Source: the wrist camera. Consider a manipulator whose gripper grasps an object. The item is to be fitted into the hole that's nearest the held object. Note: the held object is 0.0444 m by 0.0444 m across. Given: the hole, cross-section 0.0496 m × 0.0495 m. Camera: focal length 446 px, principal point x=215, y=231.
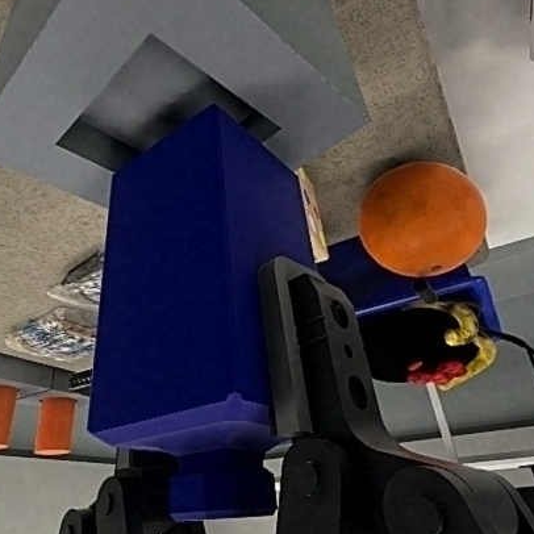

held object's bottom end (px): x=207, y=175
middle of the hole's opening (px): x=168, y=136
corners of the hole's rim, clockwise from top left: x=150, y=31, x=282, y=128, x=180, y=204, x=54, y=144
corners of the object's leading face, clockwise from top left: x=110, y=174, x=214, y=99, x=300, y=176, x=202, y=228
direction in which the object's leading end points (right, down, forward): [-0.05, -0.84, 0.55]
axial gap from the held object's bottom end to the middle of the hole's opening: 4 mm
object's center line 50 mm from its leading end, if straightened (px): x=215, y=318
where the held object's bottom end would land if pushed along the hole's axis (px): x=206, y=166
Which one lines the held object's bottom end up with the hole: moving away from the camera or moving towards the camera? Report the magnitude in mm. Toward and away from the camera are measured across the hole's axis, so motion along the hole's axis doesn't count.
towards, 14 mm
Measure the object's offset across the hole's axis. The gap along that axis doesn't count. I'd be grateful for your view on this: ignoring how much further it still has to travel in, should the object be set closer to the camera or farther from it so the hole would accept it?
closer
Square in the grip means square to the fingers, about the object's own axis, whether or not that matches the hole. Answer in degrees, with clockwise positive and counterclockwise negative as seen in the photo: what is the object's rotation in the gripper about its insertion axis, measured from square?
+5.6°
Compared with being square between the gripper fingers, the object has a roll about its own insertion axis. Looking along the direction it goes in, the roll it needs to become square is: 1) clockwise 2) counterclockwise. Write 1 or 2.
2
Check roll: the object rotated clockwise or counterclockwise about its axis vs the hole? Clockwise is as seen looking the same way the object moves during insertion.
clockwise
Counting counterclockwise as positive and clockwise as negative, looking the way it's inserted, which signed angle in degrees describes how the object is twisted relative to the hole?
-6.5°
